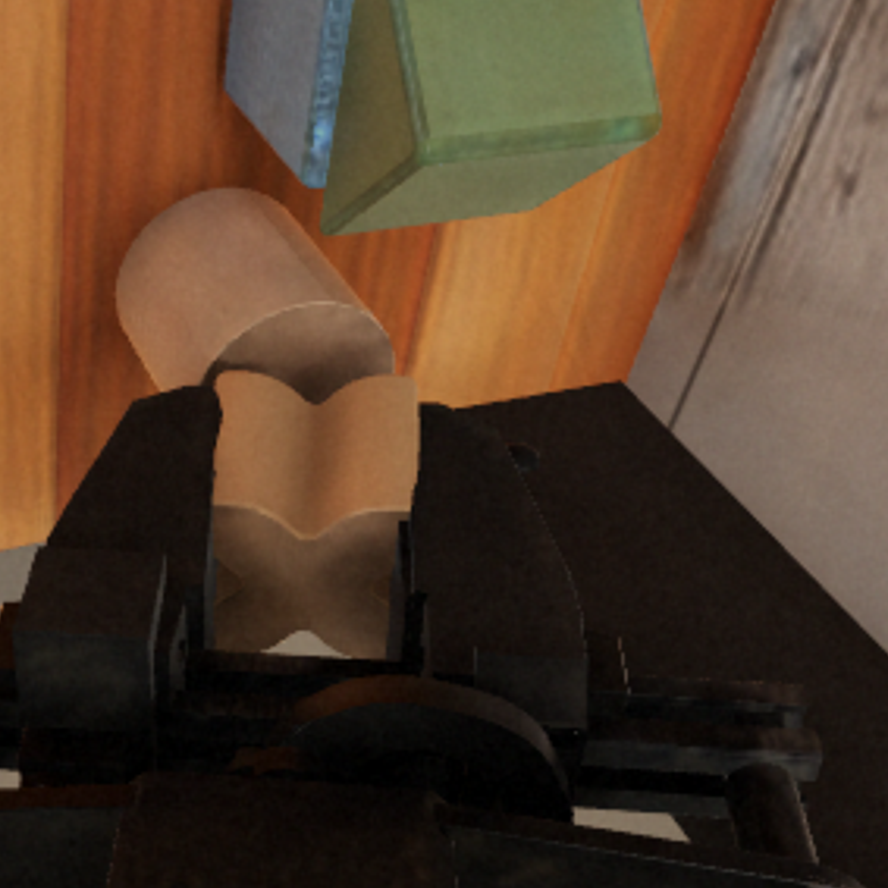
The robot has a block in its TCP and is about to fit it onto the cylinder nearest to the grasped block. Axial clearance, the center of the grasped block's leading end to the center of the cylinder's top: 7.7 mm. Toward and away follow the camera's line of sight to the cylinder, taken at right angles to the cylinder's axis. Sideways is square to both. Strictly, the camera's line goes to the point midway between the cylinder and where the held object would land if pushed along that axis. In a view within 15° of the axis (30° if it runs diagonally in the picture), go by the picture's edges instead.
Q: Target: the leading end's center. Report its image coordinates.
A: [314, 450]
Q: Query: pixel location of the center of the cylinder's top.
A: [294, 399]
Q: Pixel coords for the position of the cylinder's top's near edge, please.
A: [246, 328]
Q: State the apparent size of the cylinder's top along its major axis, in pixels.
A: 225
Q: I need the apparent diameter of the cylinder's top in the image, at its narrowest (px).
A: 160
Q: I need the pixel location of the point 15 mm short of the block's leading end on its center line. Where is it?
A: [309, 529]
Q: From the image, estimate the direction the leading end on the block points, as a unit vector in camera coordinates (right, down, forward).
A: [0.12, -0.66, 0.74]
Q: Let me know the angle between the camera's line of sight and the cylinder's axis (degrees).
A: 44.3
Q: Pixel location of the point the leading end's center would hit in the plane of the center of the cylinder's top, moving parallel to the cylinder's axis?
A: [290, 415]
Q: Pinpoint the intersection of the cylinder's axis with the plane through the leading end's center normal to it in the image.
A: [318, 434]
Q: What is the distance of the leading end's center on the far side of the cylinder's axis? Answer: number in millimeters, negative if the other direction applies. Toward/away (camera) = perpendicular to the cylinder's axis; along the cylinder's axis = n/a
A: 2
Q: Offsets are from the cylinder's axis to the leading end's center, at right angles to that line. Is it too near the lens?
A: No
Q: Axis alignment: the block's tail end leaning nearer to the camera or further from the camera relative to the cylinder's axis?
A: Nearer
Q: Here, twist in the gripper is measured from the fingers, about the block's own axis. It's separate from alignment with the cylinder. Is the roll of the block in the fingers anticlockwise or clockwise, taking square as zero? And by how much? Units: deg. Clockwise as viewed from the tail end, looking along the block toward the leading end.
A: 0.8° anticlockwise
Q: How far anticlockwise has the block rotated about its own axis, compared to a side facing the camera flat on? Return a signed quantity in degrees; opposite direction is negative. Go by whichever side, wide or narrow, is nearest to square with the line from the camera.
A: 1.6
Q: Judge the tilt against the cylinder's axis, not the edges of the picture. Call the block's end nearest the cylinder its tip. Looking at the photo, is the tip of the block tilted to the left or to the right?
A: To the right.
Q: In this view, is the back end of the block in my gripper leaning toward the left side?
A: Yes
